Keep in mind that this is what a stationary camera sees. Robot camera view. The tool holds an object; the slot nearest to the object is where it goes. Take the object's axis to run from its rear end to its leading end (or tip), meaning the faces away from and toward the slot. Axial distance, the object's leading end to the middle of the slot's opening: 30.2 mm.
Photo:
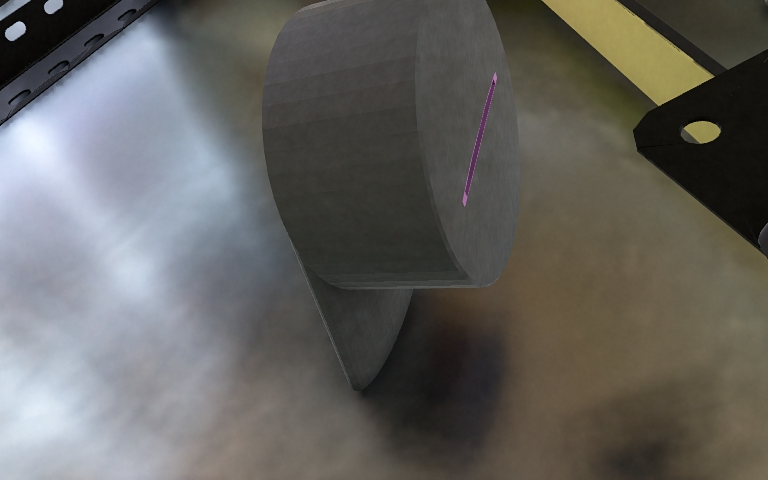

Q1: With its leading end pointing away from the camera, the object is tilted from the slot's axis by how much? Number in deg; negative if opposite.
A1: 7

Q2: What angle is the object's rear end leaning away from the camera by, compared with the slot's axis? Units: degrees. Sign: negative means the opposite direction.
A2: -7

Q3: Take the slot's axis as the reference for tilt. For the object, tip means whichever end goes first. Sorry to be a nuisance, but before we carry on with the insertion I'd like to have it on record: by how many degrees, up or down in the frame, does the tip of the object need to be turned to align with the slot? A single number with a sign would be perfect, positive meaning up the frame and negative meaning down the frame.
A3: -8°

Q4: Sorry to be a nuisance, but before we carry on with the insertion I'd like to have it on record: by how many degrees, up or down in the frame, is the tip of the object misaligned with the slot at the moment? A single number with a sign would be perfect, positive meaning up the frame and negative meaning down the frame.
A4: +8°

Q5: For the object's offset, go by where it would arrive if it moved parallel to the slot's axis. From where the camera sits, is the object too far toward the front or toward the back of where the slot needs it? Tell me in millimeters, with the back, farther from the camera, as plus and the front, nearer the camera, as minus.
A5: -2.6 mm

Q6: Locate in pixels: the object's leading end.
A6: [632, 130]

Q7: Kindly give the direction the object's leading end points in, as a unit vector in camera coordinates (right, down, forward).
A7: [-0.84, -0.10, 0.53]

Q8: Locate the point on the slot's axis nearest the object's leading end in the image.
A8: [632, 111]

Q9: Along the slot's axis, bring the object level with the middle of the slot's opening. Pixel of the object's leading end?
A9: [478, 149]

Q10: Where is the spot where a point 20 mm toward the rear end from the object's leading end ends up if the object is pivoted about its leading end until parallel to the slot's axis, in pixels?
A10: [755, 116]

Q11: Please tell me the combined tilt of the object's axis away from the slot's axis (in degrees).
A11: 10°
